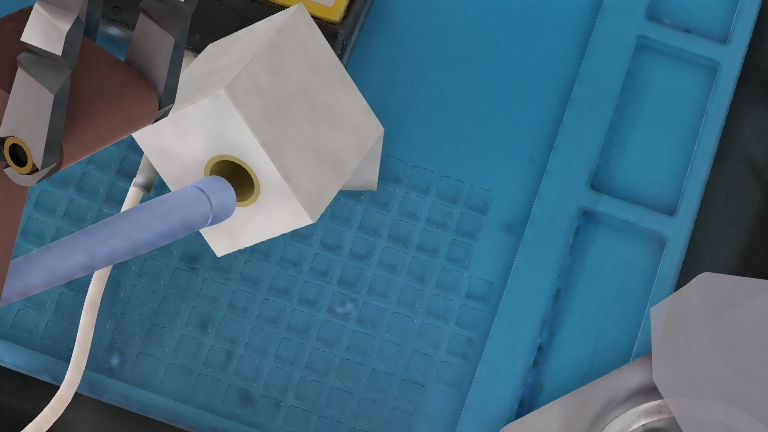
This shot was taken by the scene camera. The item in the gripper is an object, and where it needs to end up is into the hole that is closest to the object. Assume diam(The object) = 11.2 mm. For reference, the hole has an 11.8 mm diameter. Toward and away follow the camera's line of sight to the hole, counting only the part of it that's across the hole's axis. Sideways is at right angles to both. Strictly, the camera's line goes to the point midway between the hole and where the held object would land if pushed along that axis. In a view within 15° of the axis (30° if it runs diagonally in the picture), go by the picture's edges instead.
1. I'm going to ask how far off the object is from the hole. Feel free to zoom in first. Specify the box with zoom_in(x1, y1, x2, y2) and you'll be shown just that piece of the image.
zoom_in(120, 130, 330, 340)
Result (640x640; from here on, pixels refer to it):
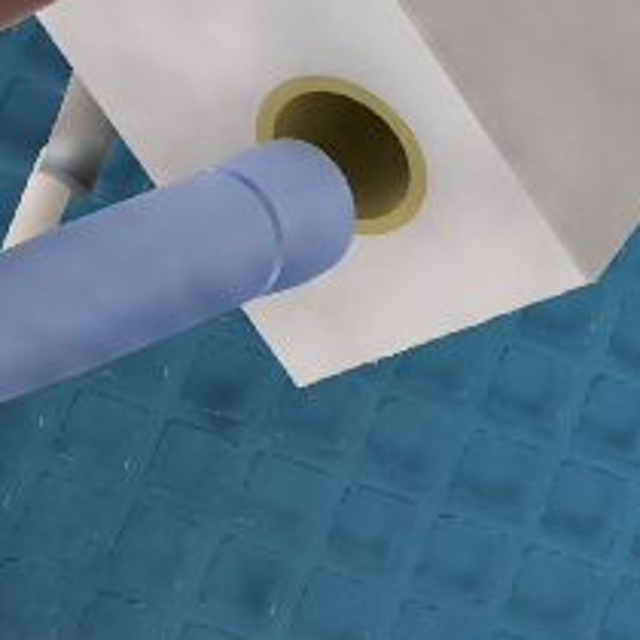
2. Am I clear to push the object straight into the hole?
Not yet. Tilt the object's back end 17 degrees right and 11 degrees farther from the camera, pivoting on its leading end. Then slide it straight in.
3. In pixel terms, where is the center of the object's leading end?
x=304, y=203
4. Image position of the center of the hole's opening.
x=341, y=155
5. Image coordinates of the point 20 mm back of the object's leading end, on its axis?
x=152, y=266
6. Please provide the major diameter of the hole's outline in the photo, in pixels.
153
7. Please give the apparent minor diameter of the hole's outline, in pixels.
109
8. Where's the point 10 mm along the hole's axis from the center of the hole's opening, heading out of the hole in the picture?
x=282, y=226
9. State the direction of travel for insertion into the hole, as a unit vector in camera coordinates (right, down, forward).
[0.38, -0.55, 0.74]
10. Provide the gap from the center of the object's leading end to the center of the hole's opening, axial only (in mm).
7
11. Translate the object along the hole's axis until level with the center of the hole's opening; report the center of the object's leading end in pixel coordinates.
x=342, y=158
